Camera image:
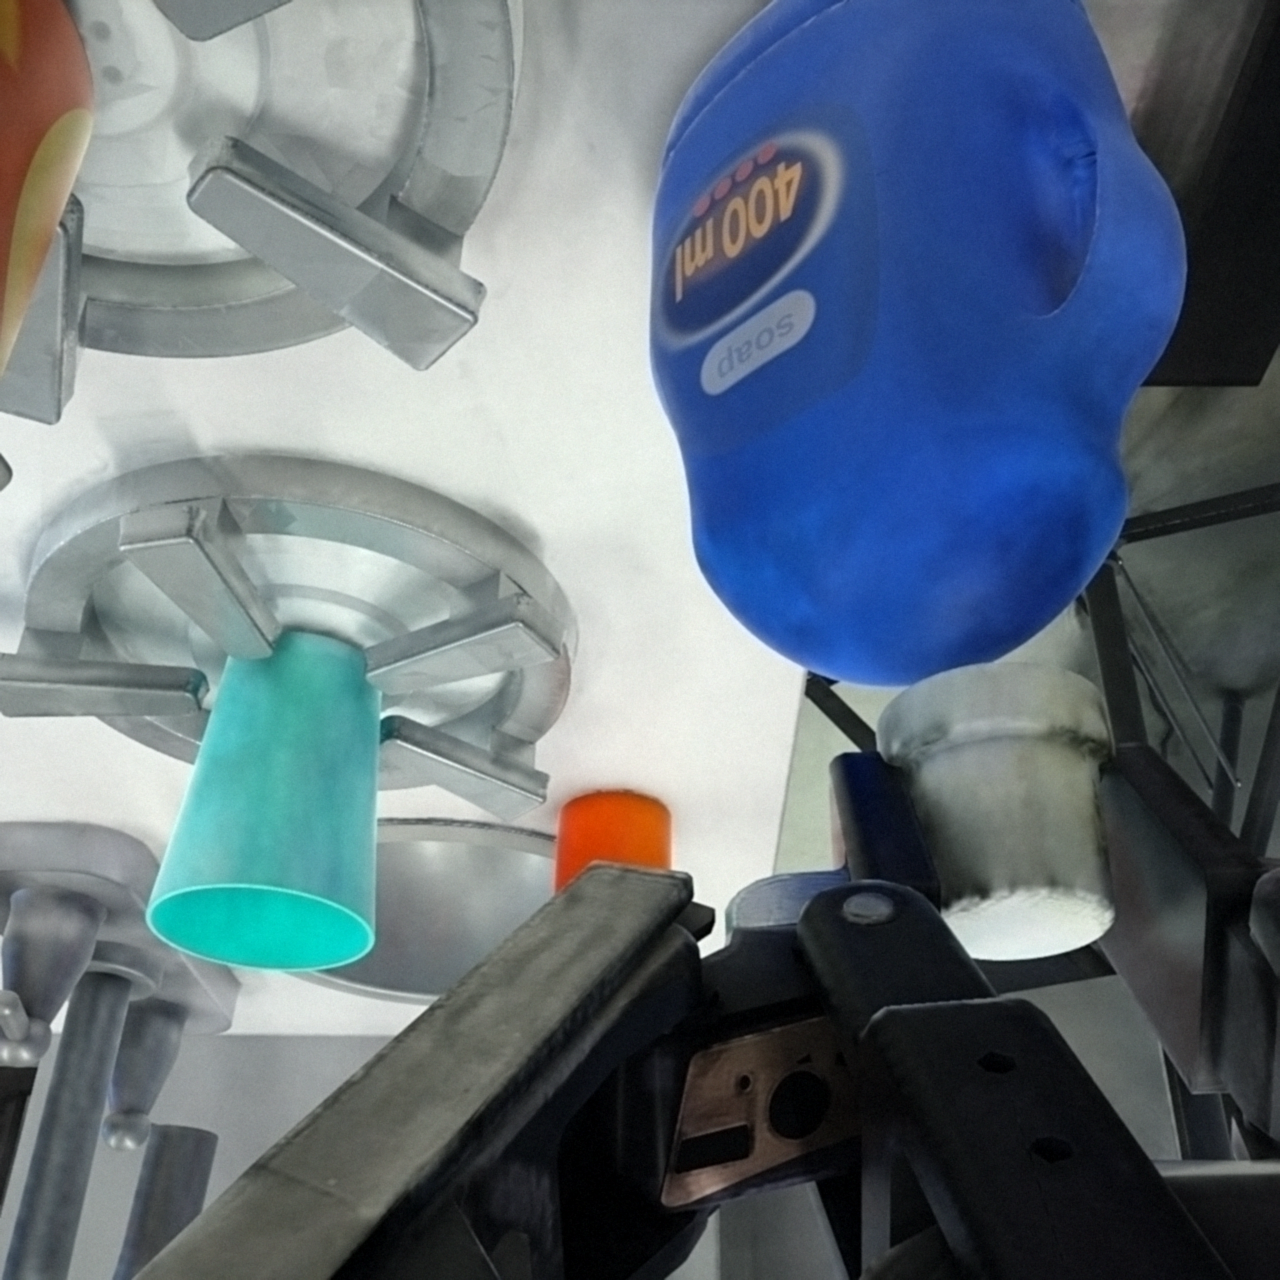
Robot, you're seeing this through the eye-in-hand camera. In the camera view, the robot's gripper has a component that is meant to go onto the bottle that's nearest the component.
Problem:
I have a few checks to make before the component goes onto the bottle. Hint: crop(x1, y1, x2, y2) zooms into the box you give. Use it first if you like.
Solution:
crop(670, 470, 1230, 1030)
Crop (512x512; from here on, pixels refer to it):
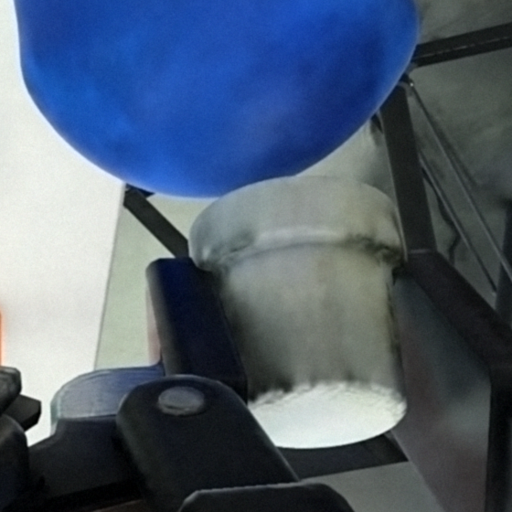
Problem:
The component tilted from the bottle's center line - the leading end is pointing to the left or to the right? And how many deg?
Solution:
0°
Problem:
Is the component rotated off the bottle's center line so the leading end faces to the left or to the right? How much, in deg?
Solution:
0°
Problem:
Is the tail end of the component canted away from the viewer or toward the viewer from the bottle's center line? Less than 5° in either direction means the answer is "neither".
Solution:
neither
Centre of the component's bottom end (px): [291, 228]
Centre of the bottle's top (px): [241, 167]
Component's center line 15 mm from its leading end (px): [307, 339]
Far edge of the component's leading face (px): [296, 275]
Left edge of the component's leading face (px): [188, 240]
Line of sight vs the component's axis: 61°
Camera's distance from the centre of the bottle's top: 17.2 cm
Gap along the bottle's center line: 9.8 mm
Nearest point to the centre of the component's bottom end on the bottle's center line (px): [249, 233]
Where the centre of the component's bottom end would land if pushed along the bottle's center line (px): [282, 162]
